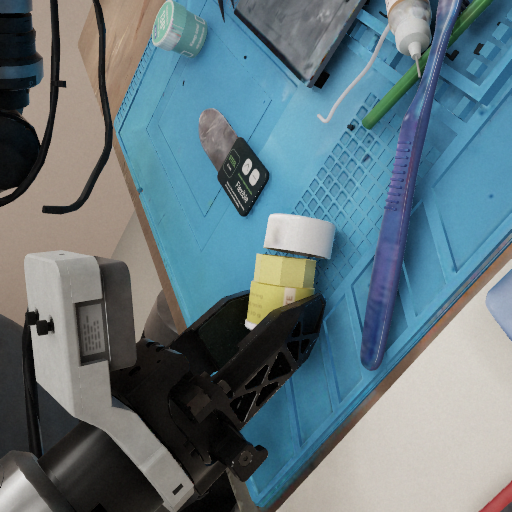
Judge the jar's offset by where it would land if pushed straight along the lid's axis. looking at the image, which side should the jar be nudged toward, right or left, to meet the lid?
right
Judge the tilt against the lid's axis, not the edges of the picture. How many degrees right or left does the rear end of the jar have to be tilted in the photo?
3° left.
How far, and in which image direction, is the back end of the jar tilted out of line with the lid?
3° to the right
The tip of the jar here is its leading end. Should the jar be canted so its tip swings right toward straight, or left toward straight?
Right
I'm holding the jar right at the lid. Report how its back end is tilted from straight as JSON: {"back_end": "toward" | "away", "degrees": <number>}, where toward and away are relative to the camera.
{"back_end": "away", "degrees": 4}
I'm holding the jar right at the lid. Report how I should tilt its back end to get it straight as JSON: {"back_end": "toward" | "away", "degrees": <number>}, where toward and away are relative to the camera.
{"back_end": "toward", "degrees": 4}
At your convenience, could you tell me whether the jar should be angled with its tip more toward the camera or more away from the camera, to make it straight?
Away
